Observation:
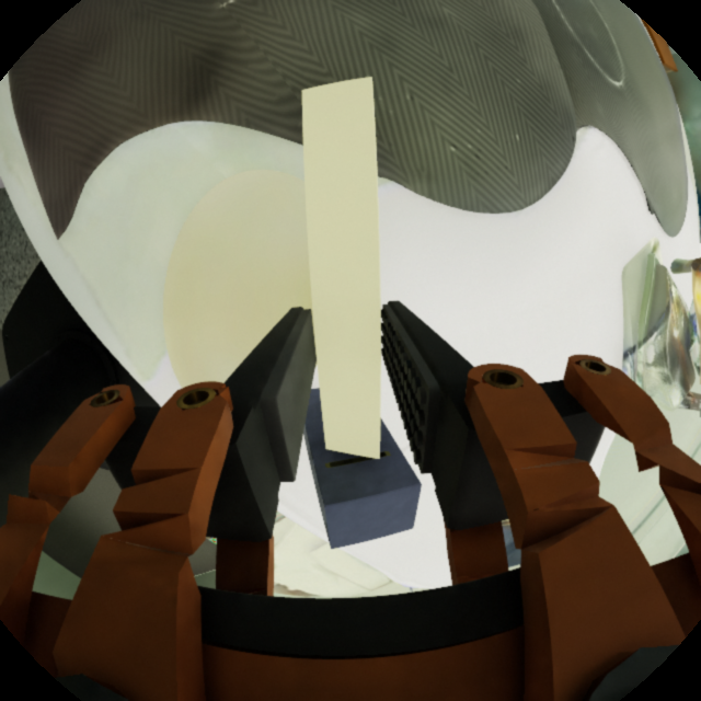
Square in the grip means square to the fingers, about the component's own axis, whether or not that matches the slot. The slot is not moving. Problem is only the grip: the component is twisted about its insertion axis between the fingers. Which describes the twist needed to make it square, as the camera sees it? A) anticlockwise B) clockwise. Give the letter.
A
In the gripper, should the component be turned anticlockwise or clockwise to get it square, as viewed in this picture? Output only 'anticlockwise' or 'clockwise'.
anticlockwise
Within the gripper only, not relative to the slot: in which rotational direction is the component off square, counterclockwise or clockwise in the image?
Clockwise
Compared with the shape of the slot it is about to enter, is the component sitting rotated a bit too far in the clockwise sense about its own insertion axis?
Yes
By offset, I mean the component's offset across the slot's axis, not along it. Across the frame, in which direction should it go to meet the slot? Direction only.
right
